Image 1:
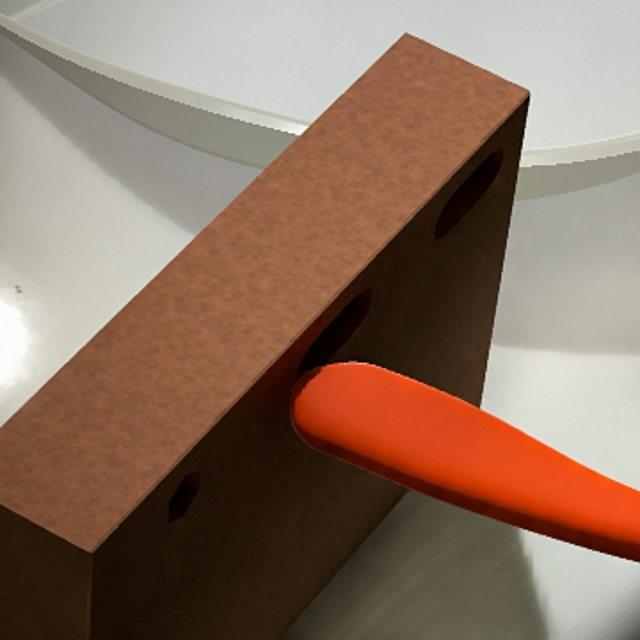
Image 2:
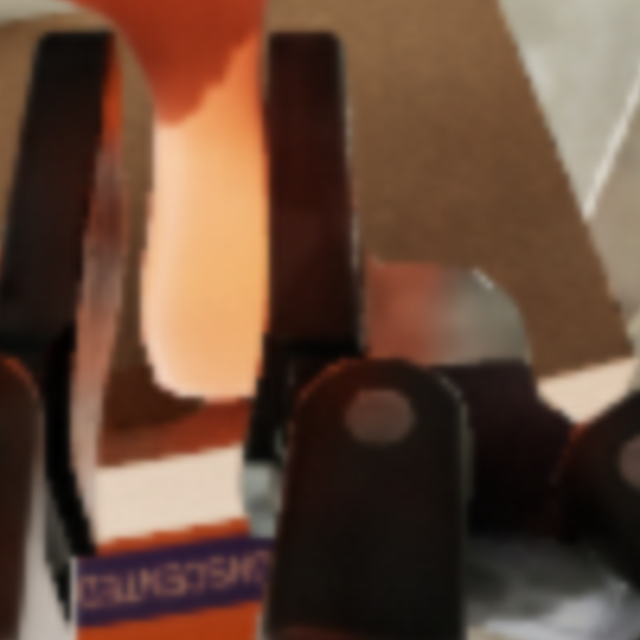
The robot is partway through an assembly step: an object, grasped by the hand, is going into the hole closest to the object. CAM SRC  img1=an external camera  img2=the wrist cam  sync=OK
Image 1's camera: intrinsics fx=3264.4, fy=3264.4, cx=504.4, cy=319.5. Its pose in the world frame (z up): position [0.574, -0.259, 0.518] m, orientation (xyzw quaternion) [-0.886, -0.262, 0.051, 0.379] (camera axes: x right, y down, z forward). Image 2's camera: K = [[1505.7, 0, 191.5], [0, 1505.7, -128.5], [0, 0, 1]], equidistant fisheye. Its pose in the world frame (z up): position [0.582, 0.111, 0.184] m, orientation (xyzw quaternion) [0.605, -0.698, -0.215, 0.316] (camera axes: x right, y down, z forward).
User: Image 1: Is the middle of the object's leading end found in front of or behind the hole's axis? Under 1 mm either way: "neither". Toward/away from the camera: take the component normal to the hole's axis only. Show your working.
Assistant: Image 1: leading end at [298, 390], hole at [334, 336]
Image 2: leading end at [234, 377], hole at [128, 399]
Let g be the gap along the axis, d the offset away from image 1's camera, and s the offset downward in image 1
s ≈ 11.9 mm
In image 1 it looks -1.3 mm out along the axis: 0.94 g + 0.33 d = -1.3
In image 2 it looks 16.3 mm across the axis (right is positive): -0.6 d + 0.8 s = 16.3
Solving: g = 2.6 mm, d = -11.3 mm
=> In front
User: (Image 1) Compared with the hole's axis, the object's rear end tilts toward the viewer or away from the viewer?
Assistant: Toward
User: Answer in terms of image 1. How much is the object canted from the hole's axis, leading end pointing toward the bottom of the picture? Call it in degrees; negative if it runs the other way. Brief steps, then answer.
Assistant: Leading end at [298, 390]
50 mm back along its center line: [540, 476]
If it were straight, that would be at [533, 511]
The difference has a component of 34.3 px toward the top of the picture
At about 5.62 px/mm, that's 34.3 / 5.62 = 6.1 mm
Its rear end leans asin(6.1 / 50) = 7° that way, so its leading end points toward the bottom of the picture
=> 7
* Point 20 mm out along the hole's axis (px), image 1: [425, 383]
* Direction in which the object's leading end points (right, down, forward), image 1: [-0.88, -0.30, 0.37]
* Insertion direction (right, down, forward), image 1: [-0.86, -0.43, 0.29]
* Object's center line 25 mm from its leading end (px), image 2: [226, 323]
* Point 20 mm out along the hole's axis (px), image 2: [114, 339]
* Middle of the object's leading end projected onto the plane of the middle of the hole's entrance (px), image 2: [235, 384]
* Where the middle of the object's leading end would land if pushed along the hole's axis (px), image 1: [286, 384]
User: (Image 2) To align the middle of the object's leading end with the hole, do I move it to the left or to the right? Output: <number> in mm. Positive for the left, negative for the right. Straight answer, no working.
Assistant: 16.4
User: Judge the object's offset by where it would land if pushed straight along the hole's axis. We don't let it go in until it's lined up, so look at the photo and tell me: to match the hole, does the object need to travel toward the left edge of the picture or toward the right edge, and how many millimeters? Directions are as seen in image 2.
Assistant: Toward the left edge, 16.4 mm
